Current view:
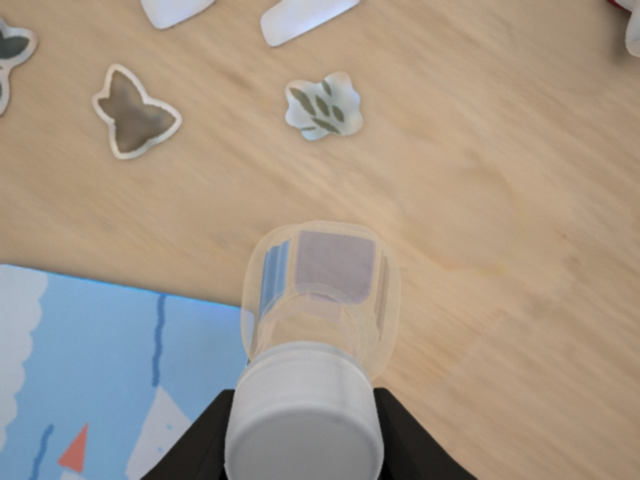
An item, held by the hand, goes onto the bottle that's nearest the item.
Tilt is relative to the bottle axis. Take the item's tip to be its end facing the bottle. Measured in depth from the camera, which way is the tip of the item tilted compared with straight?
Toward the camera
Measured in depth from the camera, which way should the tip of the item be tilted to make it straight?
Away from the camera
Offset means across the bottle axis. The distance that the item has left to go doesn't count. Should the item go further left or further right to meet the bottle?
left
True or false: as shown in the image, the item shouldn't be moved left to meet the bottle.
False
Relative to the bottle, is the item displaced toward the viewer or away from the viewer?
Away from the viewer
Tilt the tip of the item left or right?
Right
